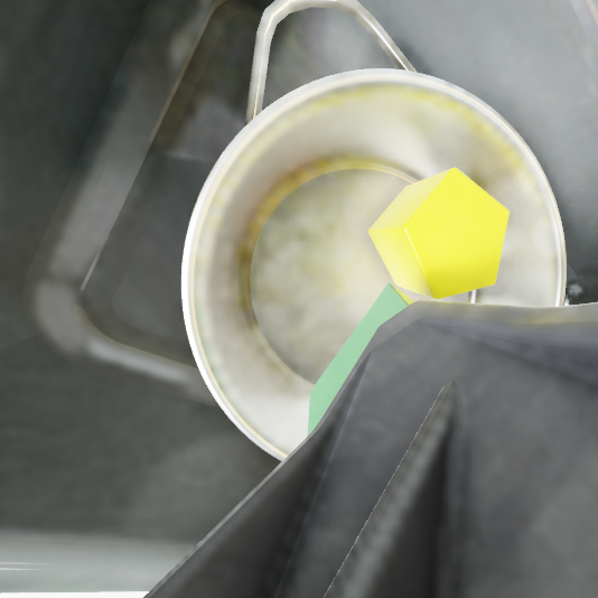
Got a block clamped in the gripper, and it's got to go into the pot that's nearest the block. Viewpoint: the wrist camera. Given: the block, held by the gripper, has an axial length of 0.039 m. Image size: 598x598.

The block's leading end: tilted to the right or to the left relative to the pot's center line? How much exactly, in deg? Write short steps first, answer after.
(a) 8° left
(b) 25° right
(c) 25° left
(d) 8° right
Leading end at [385, 361]
10 mm back along its center line: [392, 376]
If it were straight, that would be at [397, 373]
The difference has a component of 5.0 px to the left
At about 3.6 px/mm, that's 5.0 / 3.6 = 1.4 mm
Its back end leans asin(1.4 / 10) = 8° that way, so its leading end points to the right
=> d
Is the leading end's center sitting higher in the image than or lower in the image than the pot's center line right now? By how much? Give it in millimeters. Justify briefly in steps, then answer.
Leading end at [385, 361], pot at [424, 319]
Gap along the axis ≈ 4.2 mm
Pushed straight in, it lands at [381, 356]
Its miss has a component of 31.3 px toward the bottom of the picture
Scale that way ≈ 3.12 px/mm
Offset = 31.3 / 3.12 = 10.0 mm
=> Lower, 10.0 mm
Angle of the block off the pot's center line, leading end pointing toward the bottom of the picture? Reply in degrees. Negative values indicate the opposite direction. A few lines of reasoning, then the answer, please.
Leading end at [385, 361]
10 mm back along its center line: [392, 376]
If it were straight, that would be at [397, 373]
The difference has a component of 2.8 px toward the bottom of the picture
At about 3.45 px/mm, that's 2.8 / 3.45 = 0.8 mm
Its back end leans asin(0.8 / 10) = 5° that way, so its leading end points toward the top of the picture
=> -5
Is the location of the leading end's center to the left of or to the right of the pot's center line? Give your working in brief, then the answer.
Leading end at [385, 361], pot at [424, 319]
Gap along the axis ≈ 4.2 mm
Pushed straight in, it lands at [381, 356]
Its miss has a component of 45.0 px to the left
Scale that way ≈ 3.06 px/mm
Offset = 45.0 / 3.06 = 14.7 mm
=> Left
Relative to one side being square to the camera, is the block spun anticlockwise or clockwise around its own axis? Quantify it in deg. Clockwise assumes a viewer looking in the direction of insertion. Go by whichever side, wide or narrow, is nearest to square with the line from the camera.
Anticlockwise, 32°
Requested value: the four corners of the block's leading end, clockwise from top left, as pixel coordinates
[388, 280], [456, 332], [382, 425], [309, 392]
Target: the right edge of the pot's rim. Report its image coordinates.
[559, 304]
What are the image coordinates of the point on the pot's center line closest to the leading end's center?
[430, 322]
